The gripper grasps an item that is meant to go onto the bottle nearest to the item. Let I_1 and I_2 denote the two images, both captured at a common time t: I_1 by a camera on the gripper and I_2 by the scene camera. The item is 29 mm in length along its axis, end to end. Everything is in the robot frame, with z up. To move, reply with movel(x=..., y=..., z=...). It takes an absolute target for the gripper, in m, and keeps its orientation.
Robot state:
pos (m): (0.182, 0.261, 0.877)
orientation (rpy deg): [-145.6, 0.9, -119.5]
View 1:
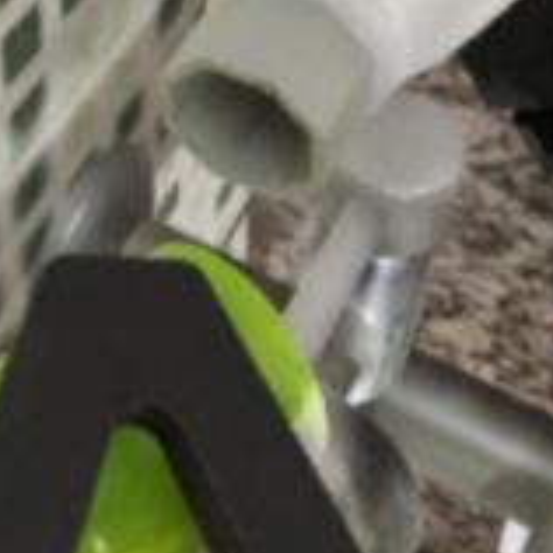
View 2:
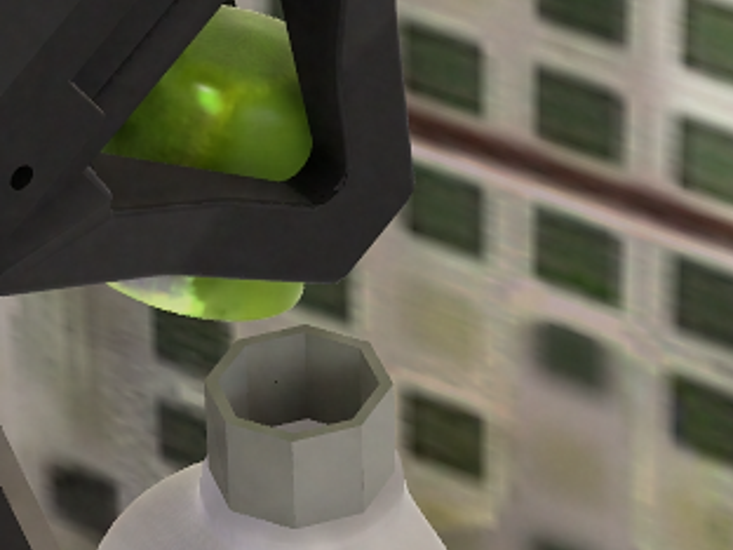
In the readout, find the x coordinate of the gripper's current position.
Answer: 0.182
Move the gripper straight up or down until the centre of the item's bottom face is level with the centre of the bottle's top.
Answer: movel(x=0.182, y=0.261, z=0.857)
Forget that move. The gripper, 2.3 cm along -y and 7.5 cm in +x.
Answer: movel(x=0.257, y=0.238, z=0.877)
